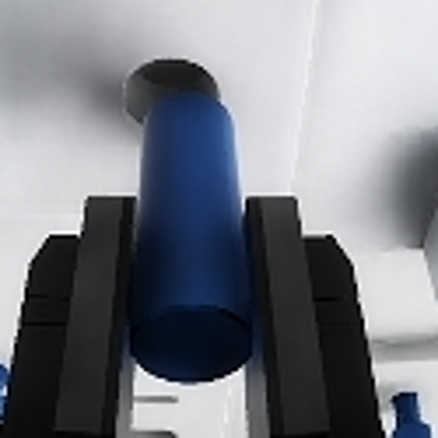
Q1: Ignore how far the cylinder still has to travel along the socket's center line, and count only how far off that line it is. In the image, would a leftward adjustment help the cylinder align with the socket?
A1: Yes

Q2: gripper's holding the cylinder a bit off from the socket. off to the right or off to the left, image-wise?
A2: to the right

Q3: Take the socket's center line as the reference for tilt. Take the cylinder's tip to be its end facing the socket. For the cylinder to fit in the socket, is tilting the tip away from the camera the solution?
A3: No

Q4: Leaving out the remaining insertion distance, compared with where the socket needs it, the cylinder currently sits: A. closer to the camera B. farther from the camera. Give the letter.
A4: B
